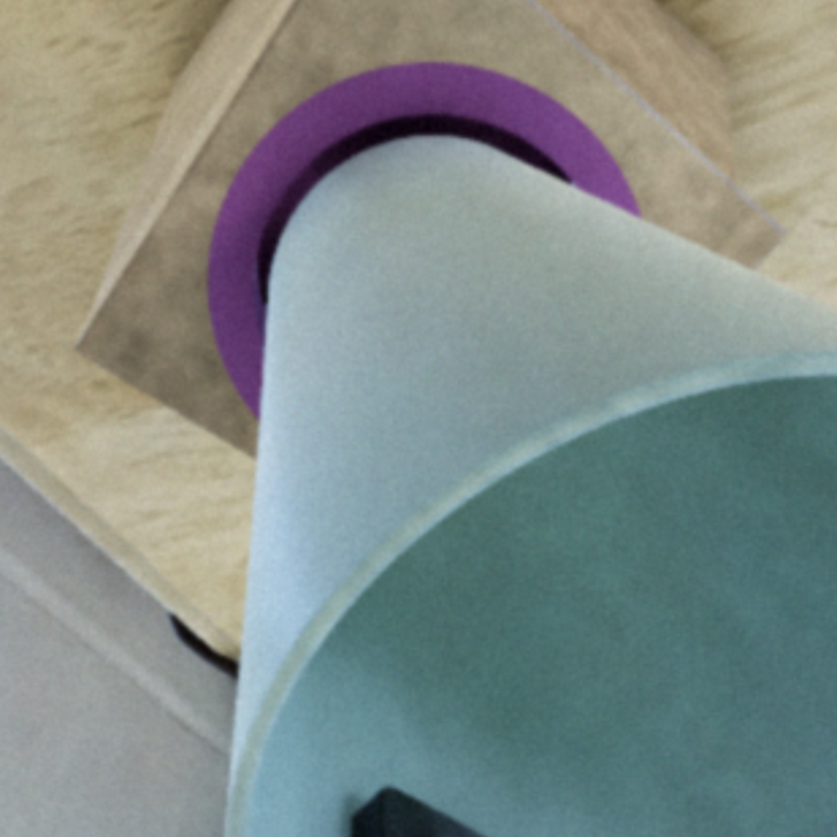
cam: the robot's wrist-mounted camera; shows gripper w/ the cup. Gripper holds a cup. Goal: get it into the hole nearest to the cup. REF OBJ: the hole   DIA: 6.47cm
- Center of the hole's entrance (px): (434, 303)
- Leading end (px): (427, 298)
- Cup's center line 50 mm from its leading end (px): (498, 424)
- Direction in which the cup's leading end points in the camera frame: [-0.27, -0.58, 0.77]
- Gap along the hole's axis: 5 mm
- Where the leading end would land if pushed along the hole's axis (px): (424, 288)
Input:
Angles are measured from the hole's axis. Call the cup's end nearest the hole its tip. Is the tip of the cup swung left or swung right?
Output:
It's swung left.
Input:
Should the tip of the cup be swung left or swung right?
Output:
It should be swung right.
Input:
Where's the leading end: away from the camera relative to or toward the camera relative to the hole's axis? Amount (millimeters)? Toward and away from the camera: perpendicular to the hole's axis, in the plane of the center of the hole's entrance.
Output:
Toward, 3 mm
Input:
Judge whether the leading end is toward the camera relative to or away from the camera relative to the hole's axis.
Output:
Toward
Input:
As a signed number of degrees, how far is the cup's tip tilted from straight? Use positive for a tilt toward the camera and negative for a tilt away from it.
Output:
+3°
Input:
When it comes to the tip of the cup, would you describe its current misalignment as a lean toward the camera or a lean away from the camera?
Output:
Toward
